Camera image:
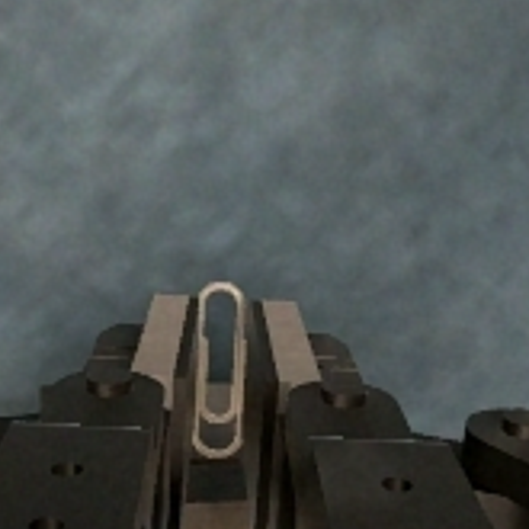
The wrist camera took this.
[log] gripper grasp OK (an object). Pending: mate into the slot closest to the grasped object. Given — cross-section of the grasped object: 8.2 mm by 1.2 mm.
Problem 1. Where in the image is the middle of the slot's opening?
[215, 461]
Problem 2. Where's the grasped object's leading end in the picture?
[215, 457]
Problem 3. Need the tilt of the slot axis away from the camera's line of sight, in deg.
64
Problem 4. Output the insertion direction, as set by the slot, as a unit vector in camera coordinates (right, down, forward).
[-0.05, 0.92, 0.38]
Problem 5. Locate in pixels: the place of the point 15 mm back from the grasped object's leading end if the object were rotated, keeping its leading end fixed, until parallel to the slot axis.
[220, 368]
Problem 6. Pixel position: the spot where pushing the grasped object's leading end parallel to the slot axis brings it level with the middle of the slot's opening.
[214, 472]
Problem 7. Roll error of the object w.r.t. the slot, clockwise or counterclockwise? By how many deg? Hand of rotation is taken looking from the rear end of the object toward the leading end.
Can't tell exactly from this view: probably between 22° clockwise and 7° counterclockwise. A closer look or another angle would help.
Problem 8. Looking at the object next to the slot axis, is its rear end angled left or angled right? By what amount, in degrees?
0°
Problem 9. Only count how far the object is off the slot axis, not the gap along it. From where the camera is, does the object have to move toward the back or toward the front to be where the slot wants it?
back
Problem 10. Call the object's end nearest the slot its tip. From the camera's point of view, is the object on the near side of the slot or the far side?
The near side.
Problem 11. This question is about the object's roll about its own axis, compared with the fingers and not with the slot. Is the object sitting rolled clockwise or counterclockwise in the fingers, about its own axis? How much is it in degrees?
Can't tell exactly from this view: somewhere between 15° clockwise and 14° counterclockwise. I'd look again from closer, or from another side.
